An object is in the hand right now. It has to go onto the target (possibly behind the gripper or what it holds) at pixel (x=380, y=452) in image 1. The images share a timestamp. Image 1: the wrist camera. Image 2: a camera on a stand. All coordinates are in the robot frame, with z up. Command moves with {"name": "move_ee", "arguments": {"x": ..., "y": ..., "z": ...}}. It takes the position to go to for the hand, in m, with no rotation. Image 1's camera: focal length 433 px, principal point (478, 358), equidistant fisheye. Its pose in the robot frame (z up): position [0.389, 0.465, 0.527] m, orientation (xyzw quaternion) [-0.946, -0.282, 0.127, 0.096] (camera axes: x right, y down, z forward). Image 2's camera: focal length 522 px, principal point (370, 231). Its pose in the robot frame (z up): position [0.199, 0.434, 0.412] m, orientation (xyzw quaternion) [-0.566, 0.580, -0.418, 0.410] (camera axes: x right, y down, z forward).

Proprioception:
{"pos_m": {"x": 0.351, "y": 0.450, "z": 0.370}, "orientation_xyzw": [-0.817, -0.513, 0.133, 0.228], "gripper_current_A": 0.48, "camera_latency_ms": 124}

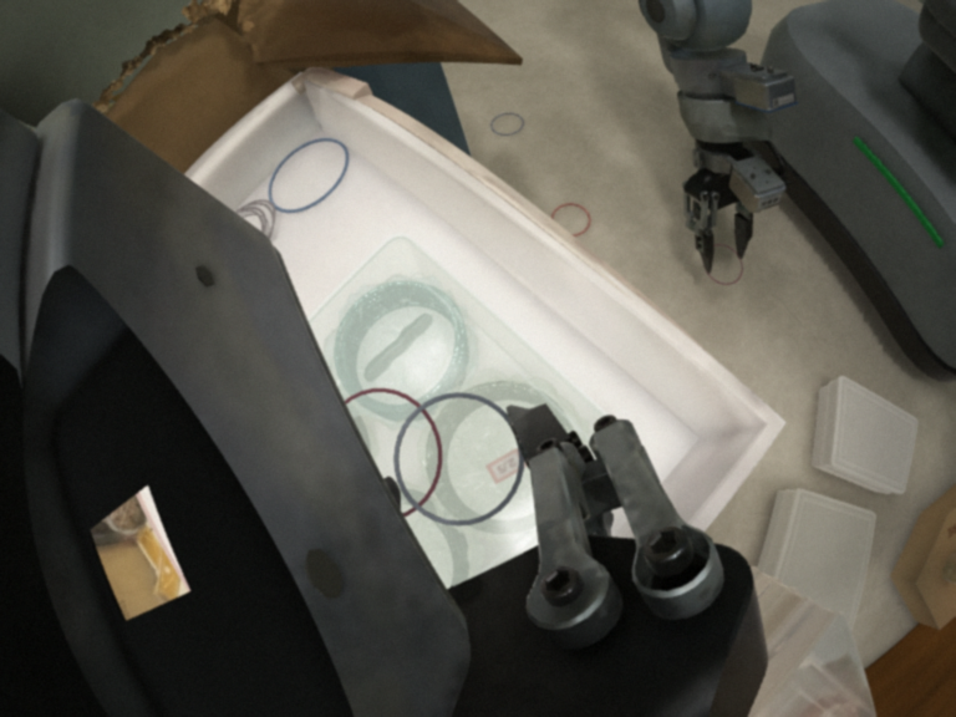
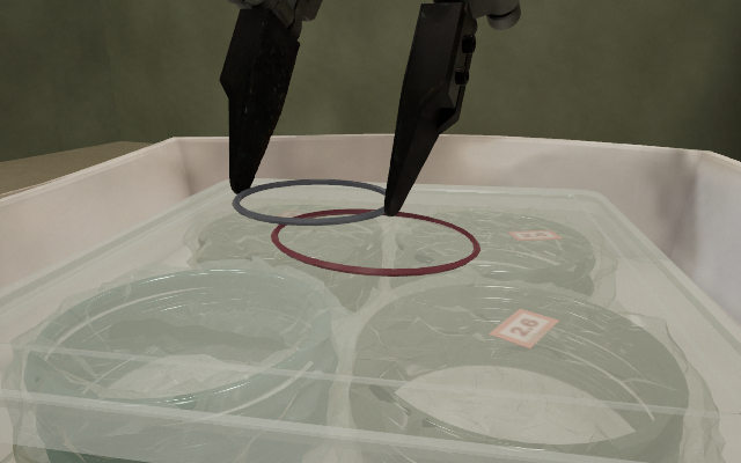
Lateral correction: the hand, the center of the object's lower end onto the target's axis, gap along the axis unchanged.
{"name": "move_ee", "arguments": {"x": 0.323, "y": 0.433, "z": 0.370}}

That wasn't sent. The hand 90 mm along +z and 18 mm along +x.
{"name": "move_ee", "arguments": {"x": 0.369, "y": 0.450, "z": 0.460}}
